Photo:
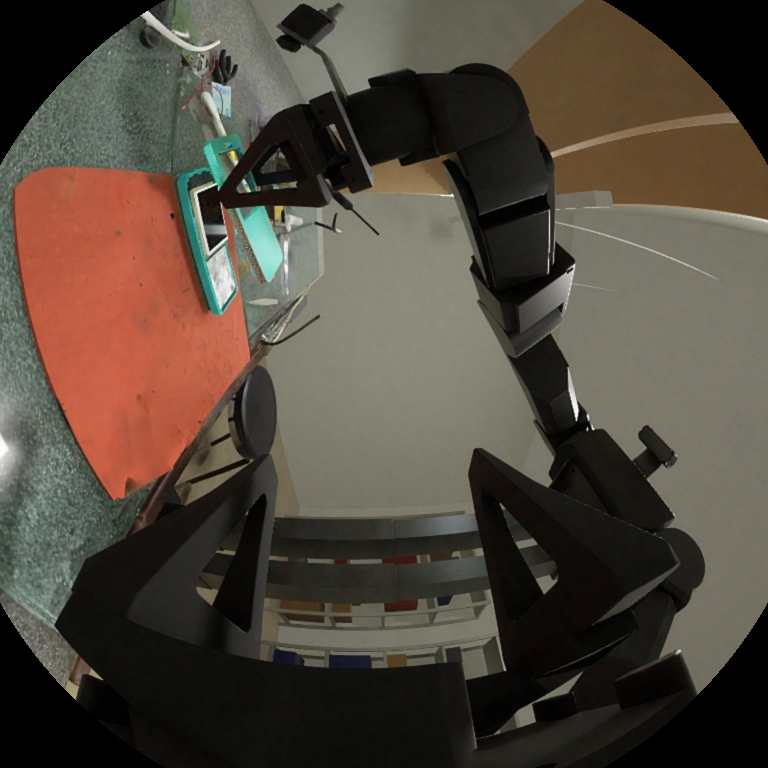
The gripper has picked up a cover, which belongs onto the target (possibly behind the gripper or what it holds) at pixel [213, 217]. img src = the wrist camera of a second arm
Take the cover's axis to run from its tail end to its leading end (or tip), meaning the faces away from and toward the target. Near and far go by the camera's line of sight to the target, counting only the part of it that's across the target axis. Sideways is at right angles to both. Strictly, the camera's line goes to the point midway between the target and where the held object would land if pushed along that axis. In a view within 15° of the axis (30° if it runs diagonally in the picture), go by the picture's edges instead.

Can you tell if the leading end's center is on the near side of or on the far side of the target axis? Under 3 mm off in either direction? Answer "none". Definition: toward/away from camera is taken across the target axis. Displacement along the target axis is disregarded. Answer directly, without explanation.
none
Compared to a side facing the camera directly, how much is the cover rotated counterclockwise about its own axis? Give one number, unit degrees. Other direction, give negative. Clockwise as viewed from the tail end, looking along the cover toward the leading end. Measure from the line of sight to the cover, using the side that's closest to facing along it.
10
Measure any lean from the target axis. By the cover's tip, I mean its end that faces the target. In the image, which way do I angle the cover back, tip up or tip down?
Tip up
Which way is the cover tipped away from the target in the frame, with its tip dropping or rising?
dropping
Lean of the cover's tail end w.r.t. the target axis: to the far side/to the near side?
Near side
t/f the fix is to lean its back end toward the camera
false
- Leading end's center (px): (241, 211)
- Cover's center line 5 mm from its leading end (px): (247, 209)
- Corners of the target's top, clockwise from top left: (195, 191), (217, 182), (228, 238), (209, 255)
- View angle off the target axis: 62°
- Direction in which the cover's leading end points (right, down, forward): [-0.98, 0.12, 0.12]
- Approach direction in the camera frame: [-1.00, 0.02, -0.04]
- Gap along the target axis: 26.9 mm
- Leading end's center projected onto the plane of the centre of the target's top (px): (212, 217)
